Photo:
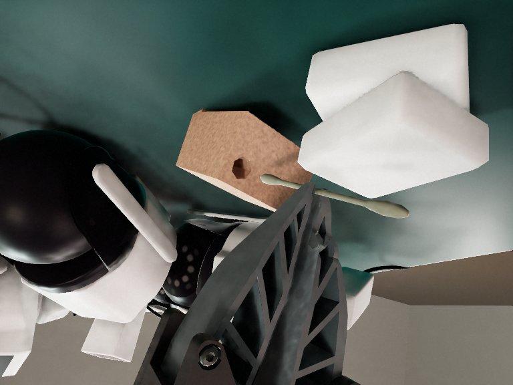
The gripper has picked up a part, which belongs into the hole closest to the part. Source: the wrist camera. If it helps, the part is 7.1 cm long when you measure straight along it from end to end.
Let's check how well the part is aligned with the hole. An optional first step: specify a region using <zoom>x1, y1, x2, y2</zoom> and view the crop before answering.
<zoom>210, 100, 330, 220</zoom>
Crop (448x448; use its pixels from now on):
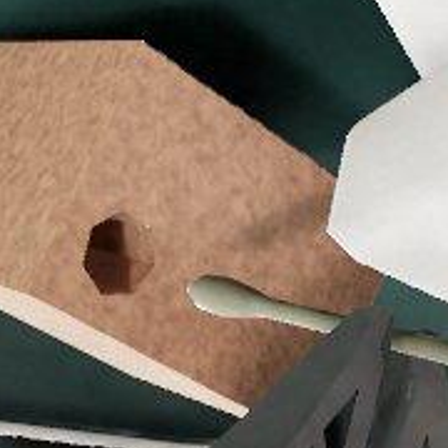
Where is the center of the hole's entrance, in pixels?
[120, 254]
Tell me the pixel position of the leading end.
[194, 288]
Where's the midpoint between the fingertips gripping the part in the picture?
[397, 320]
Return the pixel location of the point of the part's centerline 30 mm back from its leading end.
[365, 332]
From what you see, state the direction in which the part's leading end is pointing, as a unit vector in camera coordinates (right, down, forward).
[-0.55, -0.18, 0.82]
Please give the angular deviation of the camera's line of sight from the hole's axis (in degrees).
32°
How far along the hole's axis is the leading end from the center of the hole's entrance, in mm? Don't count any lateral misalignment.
8.4 mm
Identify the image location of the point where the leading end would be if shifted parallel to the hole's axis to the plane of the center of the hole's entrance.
[155, 278]
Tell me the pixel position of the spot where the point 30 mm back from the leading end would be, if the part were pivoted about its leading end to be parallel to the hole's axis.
[363, 333]
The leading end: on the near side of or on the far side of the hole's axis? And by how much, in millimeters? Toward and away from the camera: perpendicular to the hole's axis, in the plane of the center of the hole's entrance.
Far side, 5.8 mm
